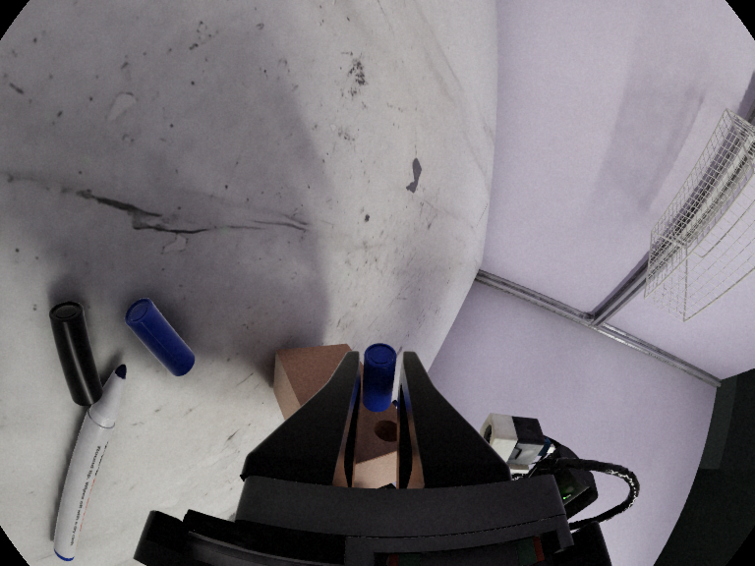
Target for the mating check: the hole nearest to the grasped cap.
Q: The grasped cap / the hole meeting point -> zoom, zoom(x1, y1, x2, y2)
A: zoom(290, 290, 470, 470)
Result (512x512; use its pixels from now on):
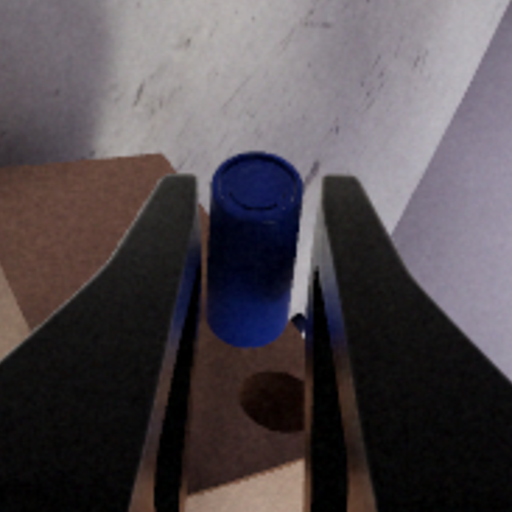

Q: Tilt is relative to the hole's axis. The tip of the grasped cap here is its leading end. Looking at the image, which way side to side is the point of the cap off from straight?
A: Right

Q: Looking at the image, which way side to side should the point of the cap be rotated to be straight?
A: Left

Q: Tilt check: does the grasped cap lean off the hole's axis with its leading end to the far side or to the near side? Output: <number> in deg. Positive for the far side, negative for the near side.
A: 18.0

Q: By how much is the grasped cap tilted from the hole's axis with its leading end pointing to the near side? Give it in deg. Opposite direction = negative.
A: -18.0

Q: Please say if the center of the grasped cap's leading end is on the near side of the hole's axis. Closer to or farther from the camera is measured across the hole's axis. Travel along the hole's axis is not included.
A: No

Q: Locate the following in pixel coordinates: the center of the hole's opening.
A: [279, 401]

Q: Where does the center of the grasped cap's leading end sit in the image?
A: [247, 312]

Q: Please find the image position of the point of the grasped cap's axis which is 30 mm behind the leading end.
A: [256, 202]

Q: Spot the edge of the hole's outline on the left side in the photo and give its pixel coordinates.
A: [239, 387]

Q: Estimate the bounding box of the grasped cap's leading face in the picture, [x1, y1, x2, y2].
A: [205, 278, 288, 348]

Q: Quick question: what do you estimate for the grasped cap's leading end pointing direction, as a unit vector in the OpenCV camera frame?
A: [-0.04, 0.80, 0.60]

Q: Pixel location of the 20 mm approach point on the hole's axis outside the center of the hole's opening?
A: [310, 322]

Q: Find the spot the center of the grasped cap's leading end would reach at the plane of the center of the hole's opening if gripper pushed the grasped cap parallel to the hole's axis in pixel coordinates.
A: [226, 373]
